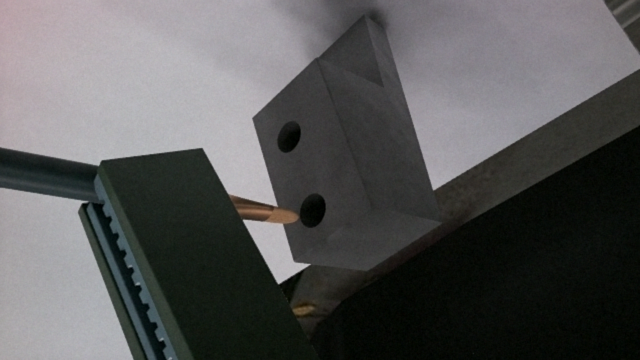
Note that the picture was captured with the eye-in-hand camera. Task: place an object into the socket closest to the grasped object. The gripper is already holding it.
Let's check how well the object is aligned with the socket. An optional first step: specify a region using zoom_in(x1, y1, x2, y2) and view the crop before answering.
zoom_in(210, 170, 340, 300)
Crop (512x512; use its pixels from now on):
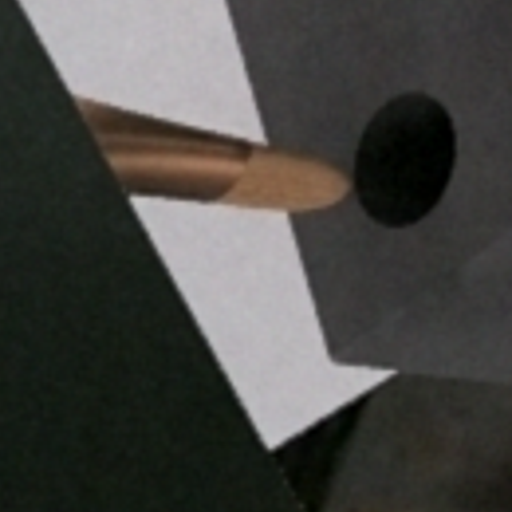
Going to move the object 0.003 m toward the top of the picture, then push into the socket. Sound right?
Not yet. Swing the object's tail end 15 degrees to the near side, pivoting on its leading end. Then make that move, and guide it straight in.
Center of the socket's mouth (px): (404,159)
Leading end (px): (345,192)
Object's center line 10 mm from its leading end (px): (206,168)
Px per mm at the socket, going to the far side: 10.7
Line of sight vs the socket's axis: 45 degrees
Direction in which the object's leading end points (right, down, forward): [0.85, 0.18, 0.50]
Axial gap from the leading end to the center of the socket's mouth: 0.005 m
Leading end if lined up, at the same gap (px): (351,149)
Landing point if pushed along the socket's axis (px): (398,202)
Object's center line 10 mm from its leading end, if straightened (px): (229,170)
